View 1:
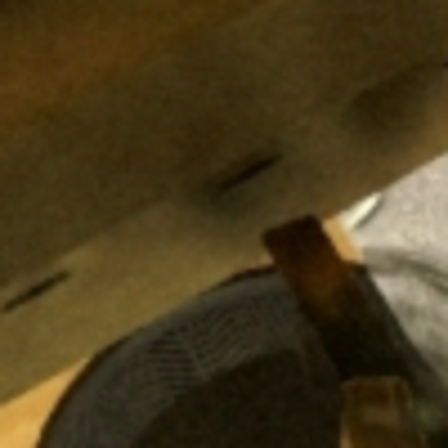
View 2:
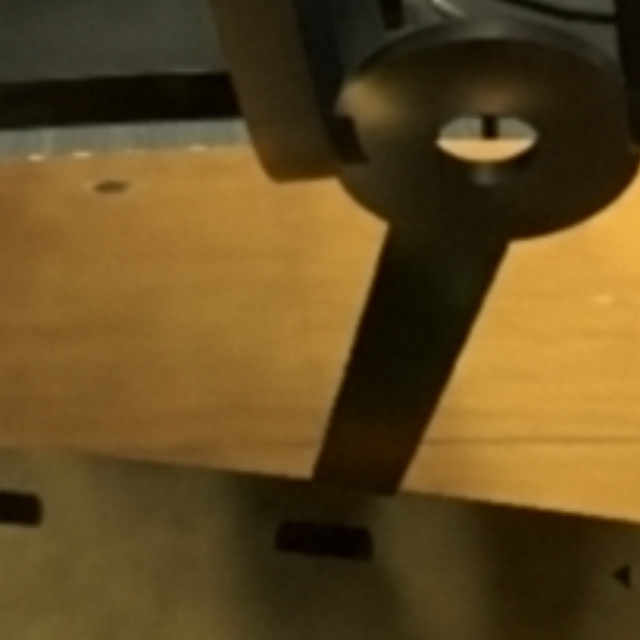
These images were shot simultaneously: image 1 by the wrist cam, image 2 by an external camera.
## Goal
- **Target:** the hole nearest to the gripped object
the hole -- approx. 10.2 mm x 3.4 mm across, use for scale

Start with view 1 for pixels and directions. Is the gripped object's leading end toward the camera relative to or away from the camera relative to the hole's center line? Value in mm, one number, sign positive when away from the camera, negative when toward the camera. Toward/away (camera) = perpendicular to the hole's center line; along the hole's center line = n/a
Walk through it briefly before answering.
View 1: leading end at (286, 222), hole at (249, 173)
View 2: leading end at (351, 486), hole at (325, 540)
Let g be the gap along the axis, d the offset away from view 1's camera, and s the offset to the right in view 1
s ≈ 0.3 mm
In view 1 it looks 8.1 mm out along the axis: 0.94 g + 0.35 d = 8.1
In view 2 it looks -1.8 mm across the axis (down is positive): 0.85 d + 0.53 s = -1.8
Solving: g = 9.5 mm, d = -2.3 mm
Answer: -2.3
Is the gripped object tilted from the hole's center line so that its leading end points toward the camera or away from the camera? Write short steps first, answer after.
If it were straight, the gripped object would be seen about 72° from end-on
It's seen about 60° from end-on
Its tail end leans 72 - 60 = 12° toward the camera, so its leading end points away from the camera
Answer: Away
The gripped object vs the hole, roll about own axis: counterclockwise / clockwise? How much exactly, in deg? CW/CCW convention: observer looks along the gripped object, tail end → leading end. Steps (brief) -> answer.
Across its leading end, its midline runs from (258, 233) to (313, 212)
Matched to the hole, that would run from (258, 235) to (313, 210)
So it's rolled about 6° clockwise
Answer: Clockwise, 6°
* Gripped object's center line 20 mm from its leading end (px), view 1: (359, 341)
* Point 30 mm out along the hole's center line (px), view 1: (373, 354)
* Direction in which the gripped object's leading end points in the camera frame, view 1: [-0.43, -0.72, 0.54]
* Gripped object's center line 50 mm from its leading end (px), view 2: (500, 108)
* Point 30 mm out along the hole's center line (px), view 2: (432, 436)
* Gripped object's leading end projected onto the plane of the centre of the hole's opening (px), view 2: (322, 516)
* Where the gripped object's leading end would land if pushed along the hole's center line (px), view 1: (247, 166)
